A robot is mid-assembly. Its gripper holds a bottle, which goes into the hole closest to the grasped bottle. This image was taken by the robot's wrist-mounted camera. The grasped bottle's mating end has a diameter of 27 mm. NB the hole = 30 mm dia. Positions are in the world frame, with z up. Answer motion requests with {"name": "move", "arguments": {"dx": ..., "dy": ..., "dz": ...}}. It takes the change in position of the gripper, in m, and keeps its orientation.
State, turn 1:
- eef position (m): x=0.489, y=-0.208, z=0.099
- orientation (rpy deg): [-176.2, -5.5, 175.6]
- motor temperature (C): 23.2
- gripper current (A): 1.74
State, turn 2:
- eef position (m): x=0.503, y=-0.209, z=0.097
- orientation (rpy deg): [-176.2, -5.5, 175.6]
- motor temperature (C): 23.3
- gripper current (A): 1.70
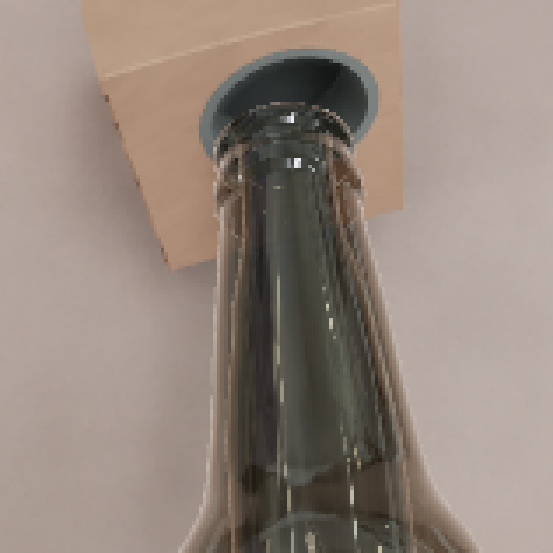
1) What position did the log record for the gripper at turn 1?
x=0.489, y=-0.208, z=0.099
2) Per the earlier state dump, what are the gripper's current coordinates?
x=0.503, y=-0.209, z=0.097
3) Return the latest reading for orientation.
[-176.2, -5.5, 175.6]
